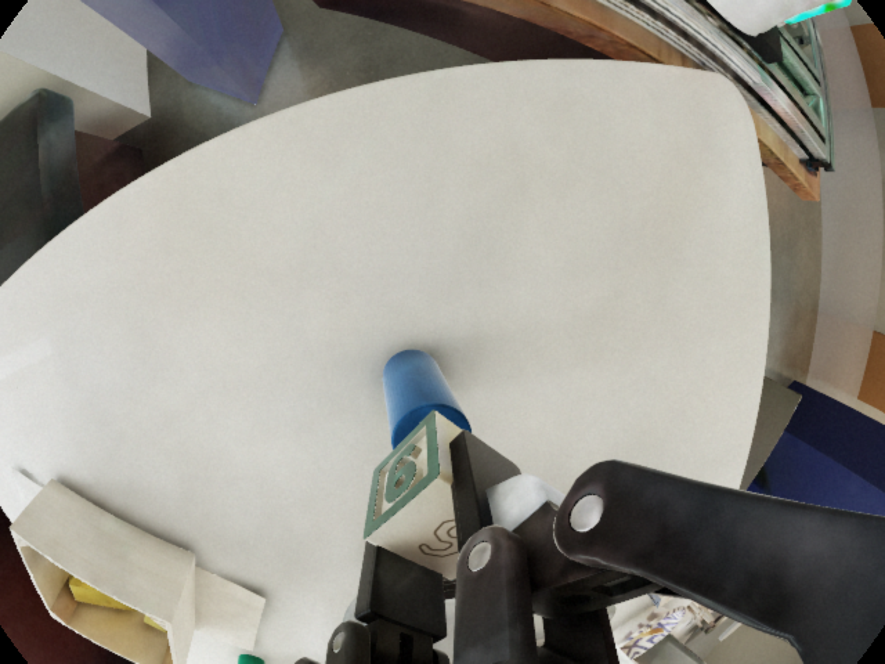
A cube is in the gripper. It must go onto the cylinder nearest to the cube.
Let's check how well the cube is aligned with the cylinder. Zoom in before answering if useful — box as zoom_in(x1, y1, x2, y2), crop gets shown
zoom_in(350, 360, 560, 570)
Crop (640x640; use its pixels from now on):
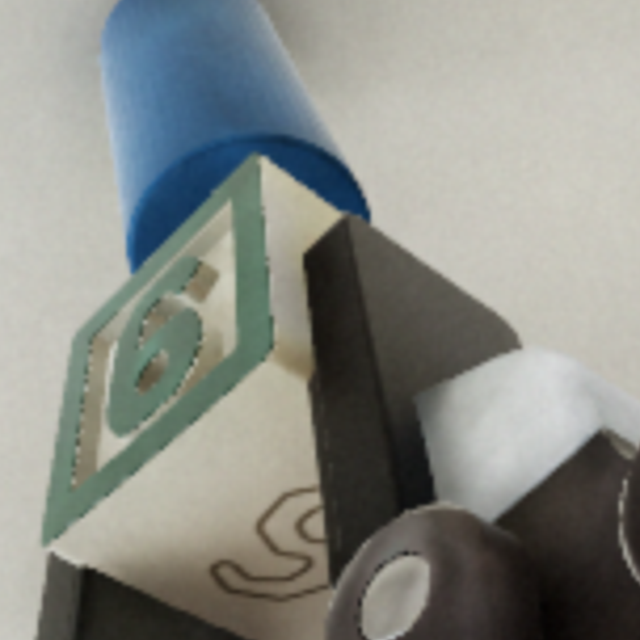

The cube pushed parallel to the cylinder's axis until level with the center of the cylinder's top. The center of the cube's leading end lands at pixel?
[247, 250]

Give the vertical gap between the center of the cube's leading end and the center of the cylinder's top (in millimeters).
14

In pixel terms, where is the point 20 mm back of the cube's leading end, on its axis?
[286, 457]

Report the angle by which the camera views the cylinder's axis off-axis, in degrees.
34

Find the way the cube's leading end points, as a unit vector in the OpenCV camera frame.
[-0.06, -0.29, 0.95]

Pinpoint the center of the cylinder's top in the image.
[252, 250]

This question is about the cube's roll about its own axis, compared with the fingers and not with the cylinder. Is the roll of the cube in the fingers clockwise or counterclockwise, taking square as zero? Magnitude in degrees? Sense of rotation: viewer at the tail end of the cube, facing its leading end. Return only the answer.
1° clockwise

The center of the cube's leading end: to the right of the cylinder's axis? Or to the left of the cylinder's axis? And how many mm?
1 mm left

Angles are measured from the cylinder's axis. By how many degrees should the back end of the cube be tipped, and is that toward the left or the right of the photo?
8°, toward the right.

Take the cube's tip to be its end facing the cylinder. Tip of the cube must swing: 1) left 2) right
1

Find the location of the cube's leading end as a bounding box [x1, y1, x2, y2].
[70, 147, 475, 464]

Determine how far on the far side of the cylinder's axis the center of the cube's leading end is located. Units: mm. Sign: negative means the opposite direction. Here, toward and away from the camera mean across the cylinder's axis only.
0

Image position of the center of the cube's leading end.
[273, 323]
